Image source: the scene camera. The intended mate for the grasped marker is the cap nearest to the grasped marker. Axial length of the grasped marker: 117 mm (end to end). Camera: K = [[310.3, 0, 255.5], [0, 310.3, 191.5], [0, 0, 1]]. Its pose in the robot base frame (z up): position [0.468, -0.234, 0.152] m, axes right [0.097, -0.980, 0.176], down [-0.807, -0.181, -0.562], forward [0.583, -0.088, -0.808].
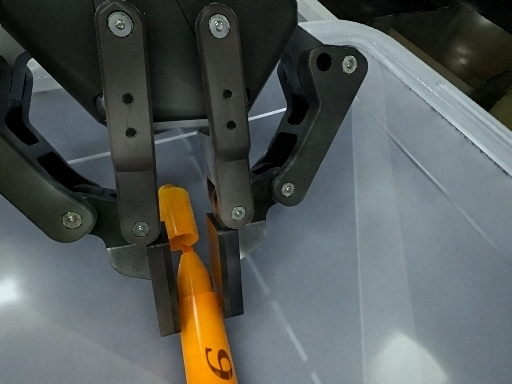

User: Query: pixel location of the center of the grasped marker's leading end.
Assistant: x=185, y=245
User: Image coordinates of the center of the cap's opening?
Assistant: x=181, y=241
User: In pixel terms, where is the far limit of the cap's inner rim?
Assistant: x=183, y=248
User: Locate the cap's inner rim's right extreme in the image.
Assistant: x=196, y=237
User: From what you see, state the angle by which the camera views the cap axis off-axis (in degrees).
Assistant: 63.6
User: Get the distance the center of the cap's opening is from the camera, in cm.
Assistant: 14.6 cm
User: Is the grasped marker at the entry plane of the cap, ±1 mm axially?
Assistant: yes
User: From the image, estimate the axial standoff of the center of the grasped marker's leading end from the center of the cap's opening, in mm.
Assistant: 1
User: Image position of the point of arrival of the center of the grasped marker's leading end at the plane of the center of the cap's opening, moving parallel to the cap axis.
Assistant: x=185, y=243
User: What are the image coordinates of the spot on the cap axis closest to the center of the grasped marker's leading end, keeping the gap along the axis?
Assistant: x=181, y=243
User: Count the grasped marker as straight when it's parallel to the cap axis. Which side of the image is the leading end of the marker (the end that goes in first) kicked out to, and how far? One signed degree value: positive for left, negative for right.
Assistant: -4.8°
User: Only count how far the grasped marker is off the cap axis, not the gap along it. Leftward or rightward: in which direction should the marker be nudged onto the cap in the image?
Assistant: Leftward
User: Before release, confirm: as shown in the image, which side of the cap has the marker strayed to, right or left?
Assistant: Right
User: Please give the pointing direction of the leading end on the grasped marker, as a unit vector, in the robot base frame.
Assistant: [0.93, 0.37, -0.06]
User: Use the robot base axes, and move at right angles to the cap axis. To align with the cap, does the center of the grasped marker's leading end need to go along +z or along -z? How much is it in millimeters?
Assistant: 3 mm +z
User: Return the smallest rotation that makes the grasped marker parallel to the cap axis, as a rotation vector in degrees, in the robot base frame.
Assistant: [1, -1, 5]
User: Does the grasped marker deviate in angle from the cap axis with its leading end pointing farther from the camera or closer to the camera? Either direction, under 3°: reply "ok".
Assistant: ok
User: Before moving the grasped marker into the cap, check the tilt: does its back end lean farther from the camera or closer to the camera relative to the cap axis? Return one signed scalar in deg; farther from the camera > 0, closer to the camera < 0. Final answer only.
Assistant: -2.1
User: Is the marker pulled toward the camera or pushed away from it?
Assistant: pushed
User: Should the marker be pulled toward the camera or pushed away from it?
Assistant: pulled
